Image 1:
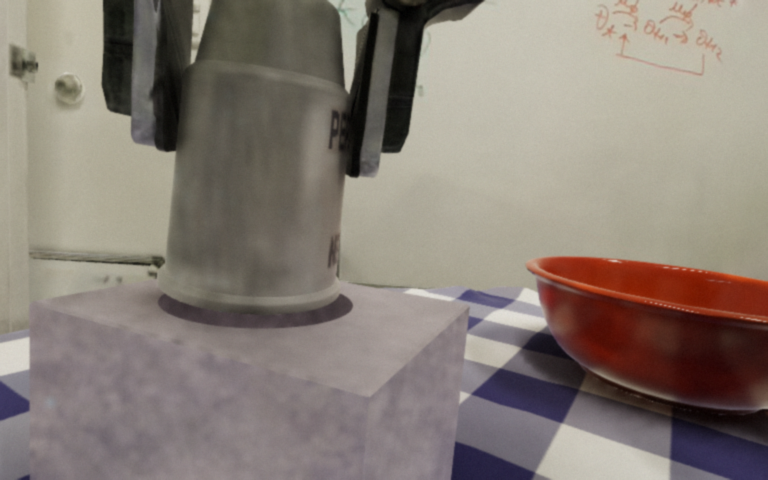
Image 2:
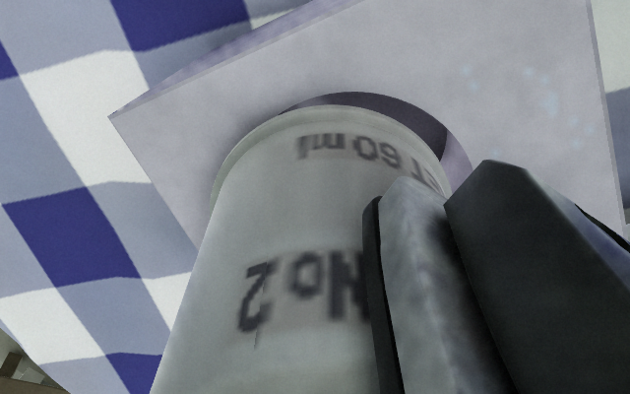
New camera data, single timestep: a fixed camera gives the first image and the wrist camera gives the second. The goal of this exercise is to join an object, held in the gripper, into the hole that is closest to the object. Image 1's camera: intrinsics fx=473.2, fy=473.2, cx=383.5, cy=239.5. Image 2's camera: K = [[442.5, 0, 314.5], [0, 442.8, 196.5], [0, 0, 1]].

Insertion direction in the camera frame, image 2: [0.11, -0.49, 0.87]
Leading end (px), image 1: (253, 283)
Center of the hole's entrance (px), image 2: (352, 210)
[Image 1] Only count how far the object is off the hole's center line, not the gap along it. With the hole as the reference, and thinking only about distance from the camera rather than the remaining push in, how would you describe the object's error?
Further from the camera than the target
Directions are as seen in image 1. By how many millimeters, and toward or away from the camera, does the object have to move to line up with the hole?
3.5 mm toward the camera.
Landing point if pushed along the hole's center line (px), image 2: (331, 210)
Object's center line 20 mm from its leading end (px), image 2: (332, 289)
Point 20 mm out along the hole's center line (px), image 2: (347, 275)
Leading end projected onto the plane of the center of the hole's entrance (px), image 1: (252, 295)
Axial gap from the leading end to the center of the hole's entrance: 3.3 mm
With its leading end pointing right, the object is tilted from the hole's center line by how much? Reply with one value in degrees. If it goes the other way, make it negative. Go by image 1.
-2
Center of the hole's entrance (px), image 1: (260, 299)
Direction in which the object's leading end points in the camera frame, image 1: [-0.14, 0.97, 0.19]
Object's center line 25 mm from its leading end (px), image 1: (262, 189)
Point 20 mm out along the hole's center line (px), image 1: (264, 222)
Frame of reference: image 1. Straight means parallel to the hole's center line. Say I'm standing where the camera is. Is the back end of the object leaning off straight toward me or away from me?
Toward
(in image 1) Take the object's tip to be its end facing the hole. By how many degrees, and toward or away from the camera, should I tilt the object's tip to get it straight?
5 degrees, toward the camera.
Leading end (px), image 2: (330, 219)
